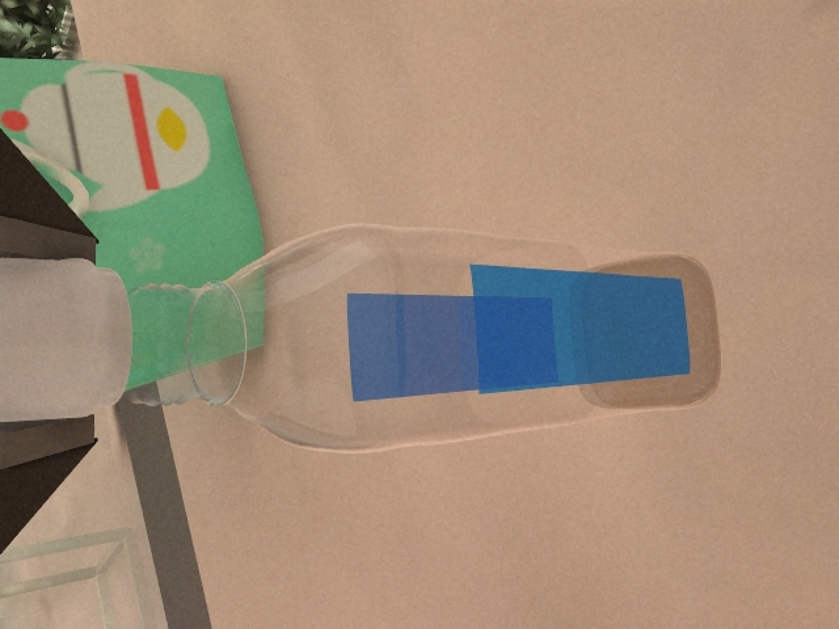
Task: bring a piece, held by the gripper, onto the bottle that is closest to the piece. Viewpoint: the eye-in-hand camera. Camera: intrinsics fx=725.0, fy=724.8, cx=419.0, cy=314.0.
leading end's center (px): [109, 337]
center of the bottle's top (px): [144, 345]
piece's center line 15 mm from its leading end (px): [29, 338]
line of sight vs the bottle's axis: 70.0°
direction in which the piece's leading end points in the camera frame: [0.76, 0.00, 0.65]
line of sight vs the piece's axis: 72.8°
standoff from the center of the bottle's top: 7.6 mm
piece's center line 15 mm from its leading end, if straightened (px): [30, 338]
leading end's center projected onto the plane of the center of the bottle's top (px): [145, 336]

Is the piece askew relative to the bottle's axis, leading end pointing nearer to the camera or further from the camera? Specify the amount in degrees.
nearer, 0.3°
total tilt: 0.3°
